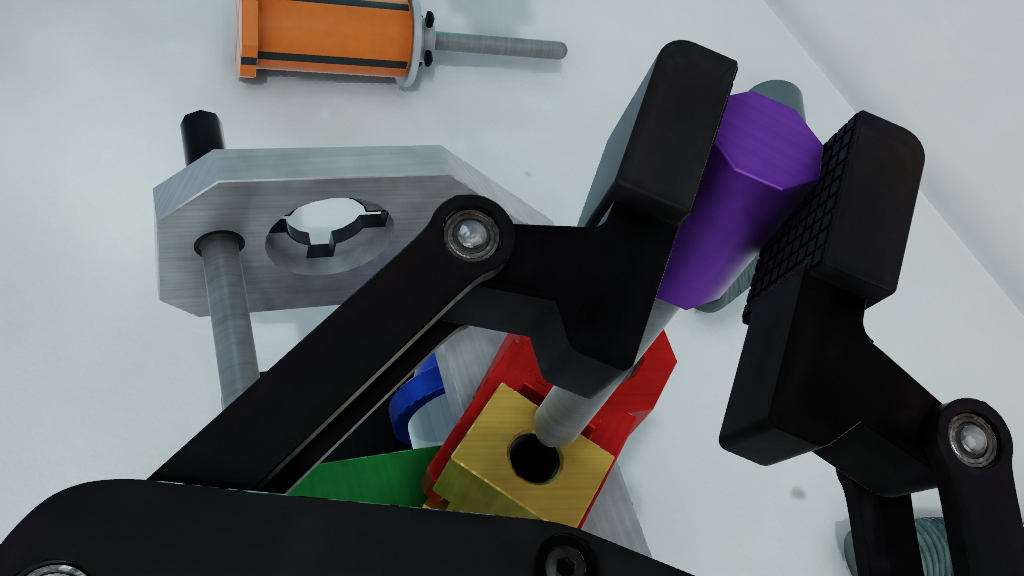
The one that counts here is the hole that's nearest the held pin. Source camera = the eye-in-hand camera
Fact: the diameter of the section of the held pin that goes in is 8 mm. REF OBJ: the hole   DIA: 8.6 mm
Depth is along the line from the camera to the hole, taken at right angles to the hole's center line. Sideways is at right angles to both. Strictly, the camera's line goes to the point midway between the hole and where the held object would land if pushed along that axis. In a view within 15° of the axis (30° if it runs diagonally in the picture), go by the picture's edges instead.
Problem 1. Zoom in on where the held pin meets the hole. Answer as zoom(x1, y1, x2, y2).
zoom(460, 390, 610, 540)
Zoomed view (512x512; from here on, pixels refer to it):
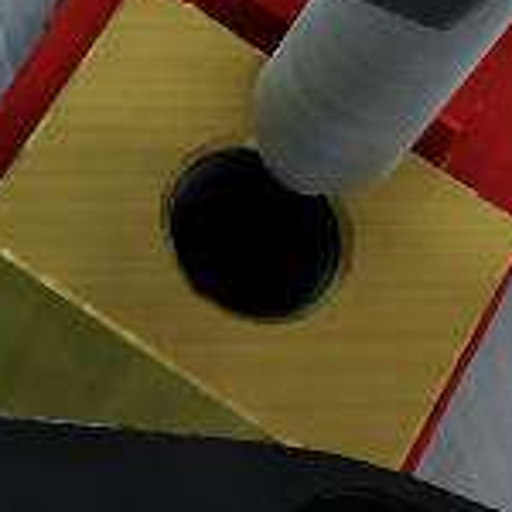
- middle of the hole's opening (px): [256, 229]
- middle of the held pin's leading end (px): [306, 148]
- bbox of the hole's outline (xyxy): [172, 150, 339, 311]
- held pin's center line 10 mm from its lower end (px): [369, 62]
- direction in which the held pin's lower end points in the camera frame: [-0.27, 0.53, 0.80]
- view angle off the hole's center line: 30.4°
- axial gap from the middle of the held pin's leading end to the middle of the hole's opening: 3.7 mm
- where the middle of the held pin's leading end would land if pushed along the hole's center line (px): [283, 180]
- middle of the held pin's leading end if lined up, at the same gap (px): [279, 198]
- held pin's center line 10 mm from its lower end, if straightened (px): [373, 58]
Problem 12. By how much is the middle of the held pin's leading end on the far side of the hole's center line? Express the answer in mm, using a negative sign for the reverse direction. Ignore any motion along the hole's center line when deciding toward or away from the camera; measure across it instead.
3.2
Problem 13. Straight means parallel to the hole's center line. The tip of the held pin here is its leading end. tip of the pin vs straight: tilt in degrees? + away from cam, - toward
+1.9°
